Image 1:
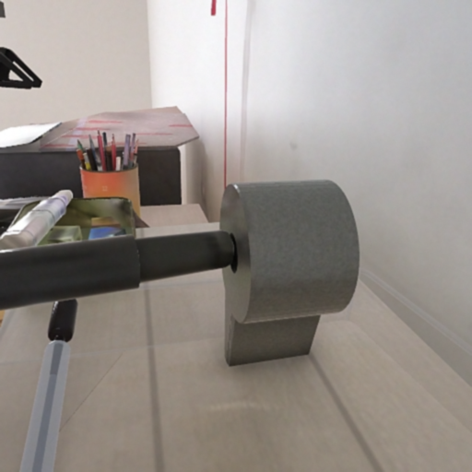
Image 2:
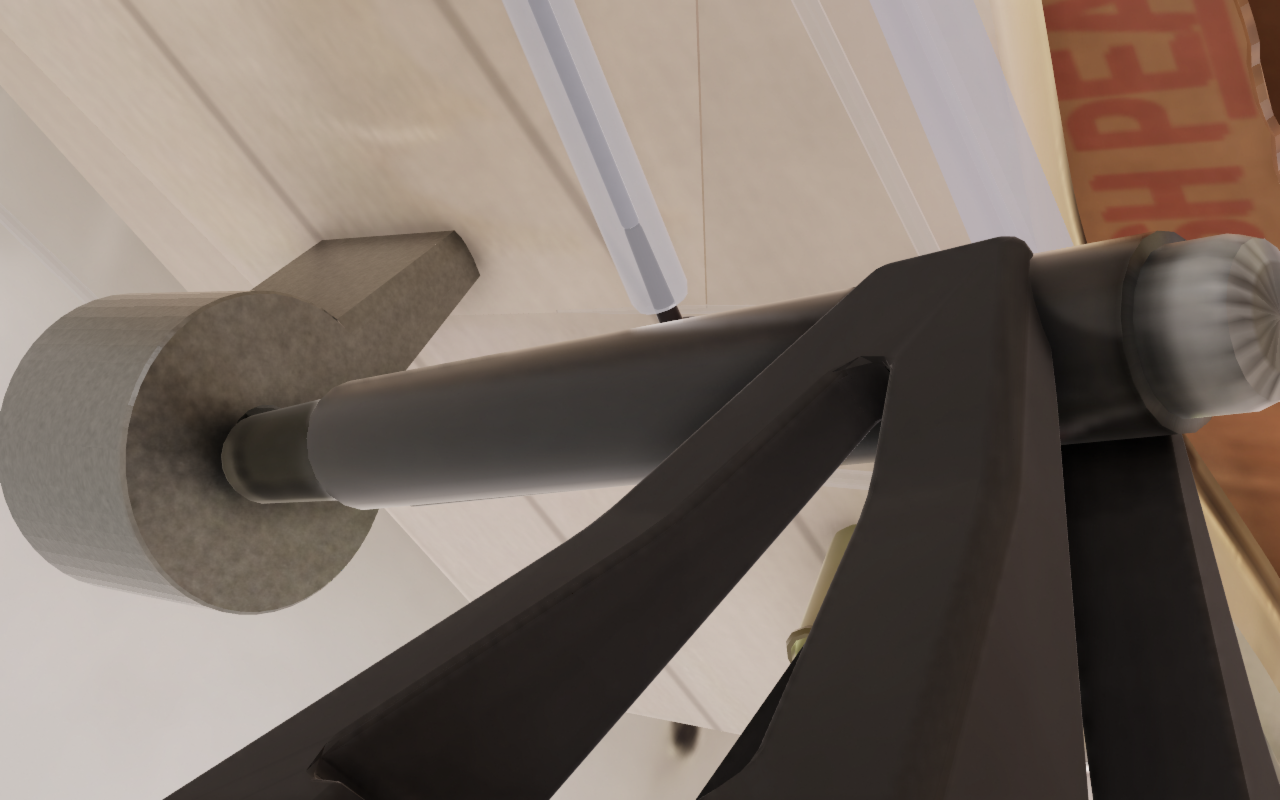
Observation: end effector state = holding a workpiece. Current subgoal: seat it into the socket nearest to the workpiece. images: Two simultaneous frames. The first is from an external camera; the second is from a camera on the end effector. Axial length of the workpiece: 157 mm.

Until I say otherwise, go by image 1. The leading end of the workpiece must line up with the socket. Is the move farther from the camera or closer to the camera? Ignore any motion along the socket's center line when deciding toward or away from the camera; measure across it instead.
farther

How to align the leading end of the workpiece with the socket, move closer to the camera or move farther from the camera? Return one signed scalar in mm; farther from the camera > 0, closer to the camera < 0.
+3

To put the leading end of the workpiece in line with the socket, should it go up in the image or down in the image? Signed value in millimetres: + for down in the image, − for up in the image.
+2

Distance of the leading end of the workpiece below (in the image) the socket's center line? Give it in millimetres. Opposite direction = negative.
-2

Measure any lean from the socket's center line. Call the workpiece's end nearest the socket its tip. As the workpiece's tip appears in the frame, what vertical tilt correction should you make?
Tip tilted down

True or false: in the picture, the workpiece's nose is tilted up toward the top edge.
True

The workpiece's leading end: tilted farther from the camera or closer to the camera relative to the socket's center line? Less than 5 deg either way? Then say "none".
farther

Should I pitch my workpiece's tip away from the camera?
No.
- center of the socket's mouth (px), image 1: (232, 253)
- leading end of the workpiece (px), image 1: (229, 247)
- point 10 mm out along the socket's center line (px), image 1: (203, 255)
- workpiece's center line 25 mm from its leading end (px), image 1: (156, 257)
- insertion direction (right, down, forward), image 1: [0.97, -0.06, 0.22]
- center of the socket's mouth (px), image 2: (268, 452)
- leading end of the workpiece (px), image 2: (254, 460)
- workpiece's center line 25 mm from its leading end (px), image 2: (338, 449)
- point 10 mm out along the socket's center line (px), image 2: (310, 456)
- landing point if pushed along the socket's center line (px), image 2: (248, 460)
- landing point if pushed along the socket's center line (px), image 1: (234, 247)

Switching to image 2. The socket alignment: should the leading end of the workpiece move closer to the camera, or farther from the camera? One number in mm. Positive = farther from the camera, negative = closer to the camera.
+3

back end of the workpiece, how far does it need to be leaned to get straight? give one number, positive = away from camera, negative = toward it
+11°

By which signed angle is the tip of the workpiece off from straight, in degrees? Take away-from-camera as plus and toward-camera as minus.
+11°
